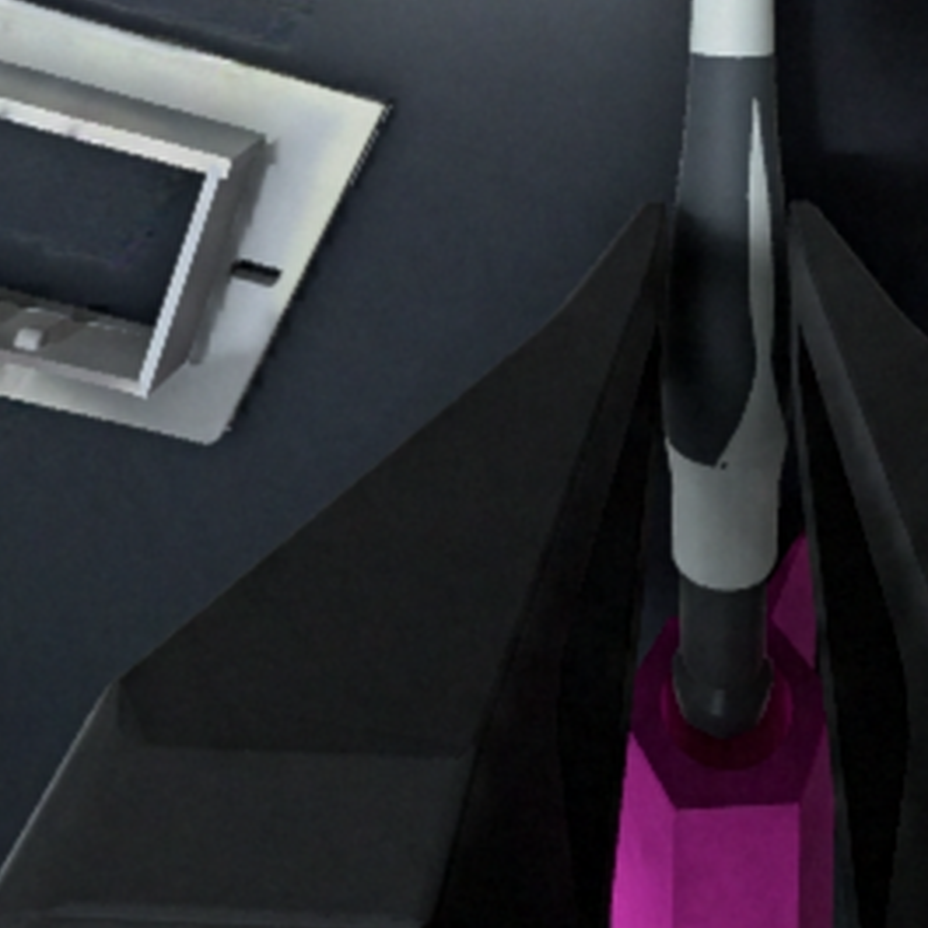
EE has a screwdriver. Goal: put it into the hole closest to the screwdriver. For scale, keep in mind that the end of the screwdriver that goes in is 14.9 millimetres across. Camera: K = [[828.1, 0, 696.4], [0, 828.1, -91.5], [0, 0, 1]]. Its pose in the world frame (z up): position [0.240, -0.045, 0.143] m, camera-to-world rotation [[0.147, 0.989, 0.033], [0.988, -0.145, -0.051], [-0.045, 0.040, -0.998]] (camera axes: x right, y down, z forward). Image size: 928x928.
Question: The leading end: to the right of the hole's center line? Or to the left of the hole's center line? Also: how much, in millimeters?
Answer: 1 mm left
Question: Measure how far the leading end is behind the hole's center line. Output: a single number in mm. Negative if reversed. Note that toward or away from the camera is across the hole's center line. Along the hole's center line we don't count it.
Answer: 0
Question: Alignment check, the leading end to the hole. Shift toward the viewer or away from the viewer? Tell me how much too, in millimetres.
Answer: 0 mm
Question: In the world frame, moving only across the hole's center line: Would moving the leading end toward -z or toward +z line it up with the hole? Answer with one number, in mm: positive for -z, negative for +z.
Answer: 0
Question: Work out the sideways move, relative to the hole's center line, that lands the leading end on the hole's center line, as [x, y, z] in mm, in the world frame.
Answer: [0.1, 0.6, 0.2]
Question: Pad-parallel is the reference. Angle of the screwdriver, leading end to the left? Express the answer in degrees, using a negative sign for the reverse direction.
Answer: 1
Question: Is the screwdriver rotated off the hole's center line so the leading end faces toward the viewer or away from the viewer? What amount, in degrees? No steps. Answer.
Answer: 4 deg toward
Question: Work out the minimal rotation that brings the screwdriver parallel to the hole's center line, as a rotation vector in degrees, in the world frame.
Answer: [1, 4, 0]
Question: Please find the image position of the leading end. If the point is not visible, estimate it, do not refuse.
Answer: (722,693)
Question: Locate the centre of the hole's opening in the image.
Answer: (726,700)
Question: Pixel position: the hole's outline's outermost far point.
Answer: (727,639)
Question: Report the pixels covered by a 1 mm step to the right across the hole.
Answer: 7.7
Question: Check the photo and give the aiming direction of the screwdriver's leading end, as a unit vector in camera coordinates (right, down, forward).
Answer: [-0.02, 1.00, -0.03]
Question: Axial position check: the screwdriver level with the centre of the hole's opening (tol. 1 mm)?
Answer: yes
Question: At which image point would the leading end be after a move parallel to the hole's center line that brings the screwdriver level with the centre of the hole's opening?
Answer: (722,698)
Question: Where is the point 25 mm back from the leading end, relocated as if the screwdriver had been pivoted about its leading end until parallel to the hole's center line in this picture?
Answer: (725,508)
